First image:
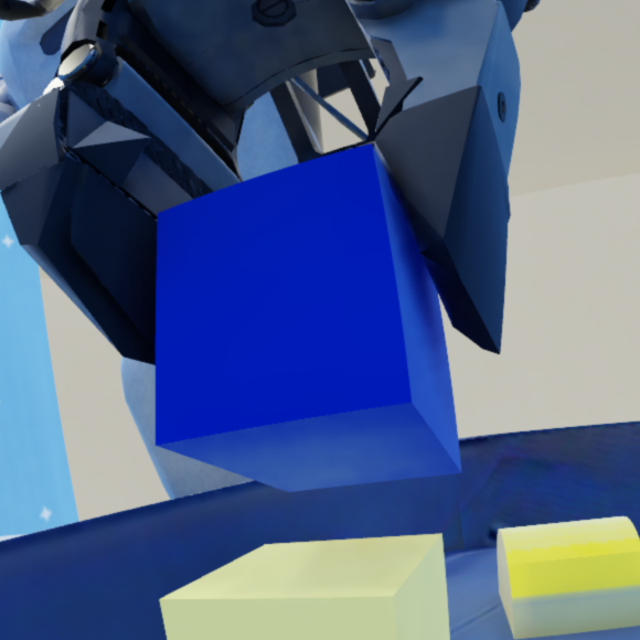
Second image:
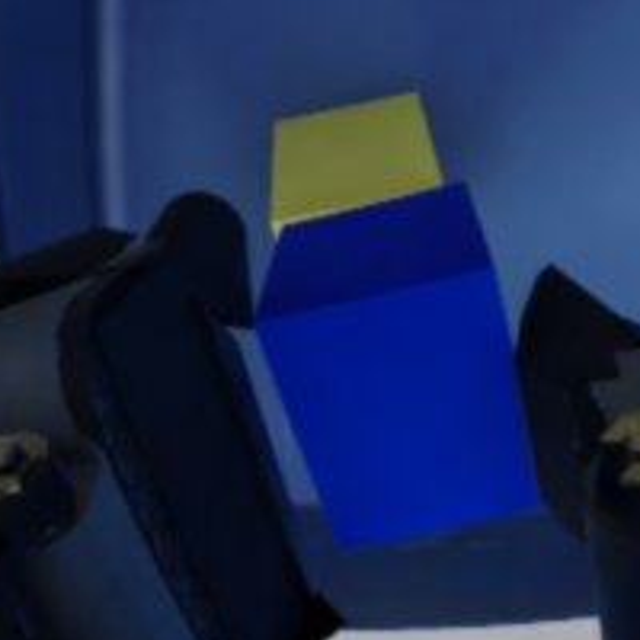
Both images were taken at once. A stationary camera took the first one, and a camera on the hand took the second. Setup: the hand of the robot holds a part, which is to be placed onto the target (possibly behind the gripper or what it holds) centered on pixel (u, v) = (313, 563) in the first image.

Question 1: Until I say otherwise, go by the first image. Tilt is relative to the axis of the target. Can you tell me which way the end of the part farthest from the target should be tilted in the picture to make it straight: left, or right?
Left

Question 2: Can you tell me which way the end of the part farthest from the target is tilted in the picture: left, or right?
Right

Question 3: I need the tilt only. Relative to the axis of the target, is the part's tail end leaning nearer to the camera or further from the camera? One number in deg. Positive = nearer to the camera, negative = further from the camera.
-16

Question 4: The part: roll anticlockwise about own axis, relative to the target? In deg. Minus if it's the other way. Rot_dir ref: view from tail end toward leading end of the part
2
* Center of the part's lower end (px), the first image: [332, 459]
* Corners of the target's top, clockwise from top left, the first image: [156, 599], [264, 544], [443, 531], [393, 594]
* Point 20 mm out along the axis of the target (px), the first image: [288, 401]
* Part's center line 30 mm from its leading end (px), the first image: [315, 248]
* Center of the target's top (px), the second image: [375, 272]
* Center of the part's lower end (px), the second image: [402, 310]
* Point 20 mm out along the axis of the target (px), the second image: [385, 361]
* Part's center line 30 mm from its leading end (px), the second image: [410, 425]
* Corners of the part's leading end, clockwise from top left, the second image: [282, 225], [464, 180], [512, 383], [347, 421]
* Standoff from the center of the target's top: 12.3 mm
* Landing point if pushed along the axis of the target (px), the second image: [395, 259]
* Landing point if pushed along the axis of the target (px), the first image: [346, 557]
